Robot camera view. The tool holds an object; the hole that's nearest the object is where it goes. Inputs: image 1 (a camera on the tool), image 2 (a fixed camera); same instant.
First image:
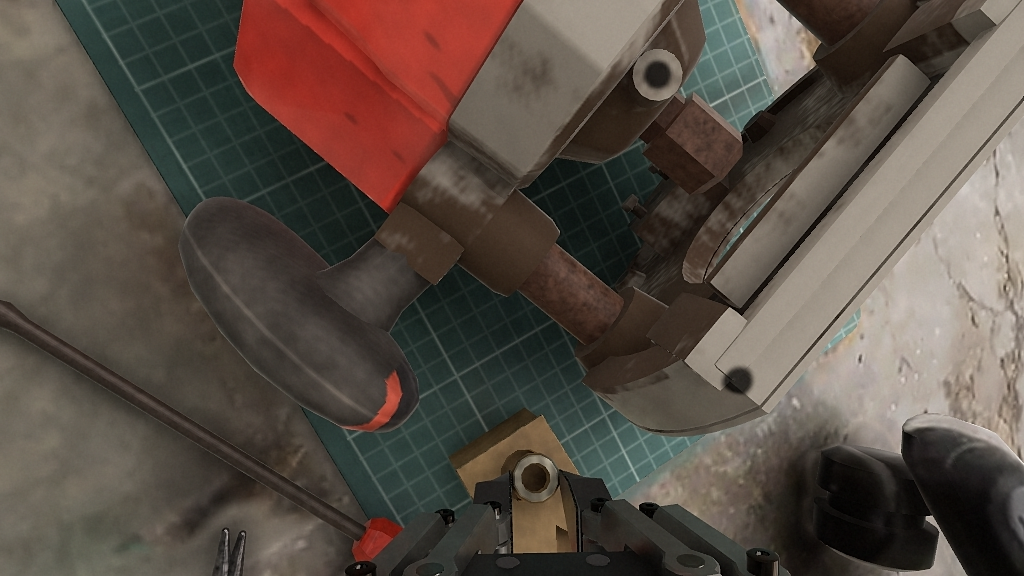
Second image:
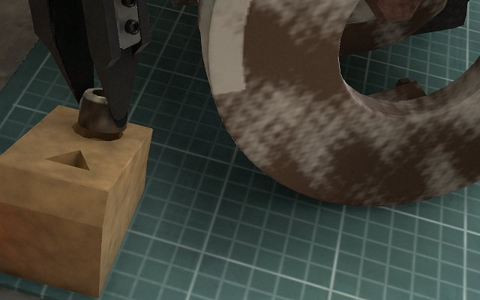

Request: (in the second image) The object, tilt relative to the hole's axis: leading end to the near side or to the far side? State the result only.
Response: Near side
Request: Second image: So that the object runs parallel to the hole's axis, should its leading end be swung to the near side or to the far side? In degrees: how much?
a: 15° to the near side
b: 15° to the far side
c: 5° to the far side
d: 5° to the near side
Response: c
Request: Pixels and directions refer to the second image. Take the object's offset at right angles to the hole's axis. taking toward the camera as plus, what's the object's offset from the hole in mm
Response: +3 mm
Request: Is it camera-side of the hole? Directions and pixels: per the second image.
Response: Yes.
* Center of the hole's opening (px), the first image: [525, 475]
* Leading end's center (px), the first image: [534, 478]
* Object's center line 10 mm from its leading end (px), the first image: [535, 478]
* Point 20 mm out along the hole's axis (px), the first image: [531, 476]
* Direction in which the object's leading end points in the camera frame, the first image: [-0.01, 0.31, 0.95]
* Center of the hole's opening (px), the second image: [97, 130]
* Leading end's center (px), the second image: [102, 125]
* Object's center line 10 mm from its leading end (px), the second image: [105, 100]
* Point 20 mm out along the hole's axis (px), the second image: [105, 83]
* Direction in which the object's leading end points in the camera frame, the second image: [-0.16, 0.94, 0.31]
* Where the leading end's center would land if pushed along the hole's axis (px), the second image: [101, 133]
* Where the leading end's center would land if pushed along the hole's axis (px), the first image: [532, 477]
